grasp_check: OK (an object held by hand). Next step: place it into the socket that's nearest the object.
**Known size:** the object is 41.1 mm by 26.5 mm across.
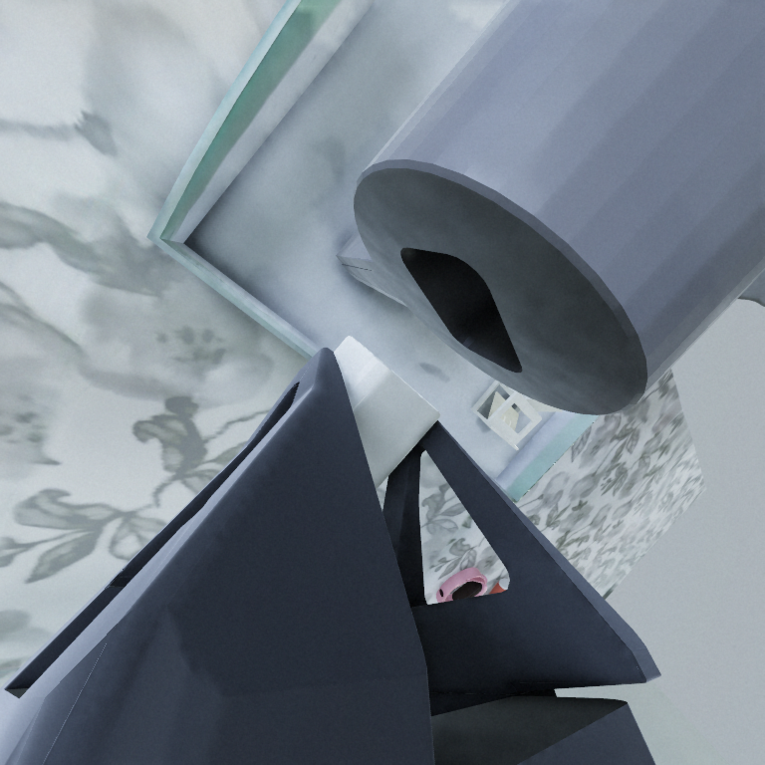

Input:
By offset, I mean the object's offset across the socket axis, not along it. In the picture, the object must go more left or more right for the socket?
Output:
More right
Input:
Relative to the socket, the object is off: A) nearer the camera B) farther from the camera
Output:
B
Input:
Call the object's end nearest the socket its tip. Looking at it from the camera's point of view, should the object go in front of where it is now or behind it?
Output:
front
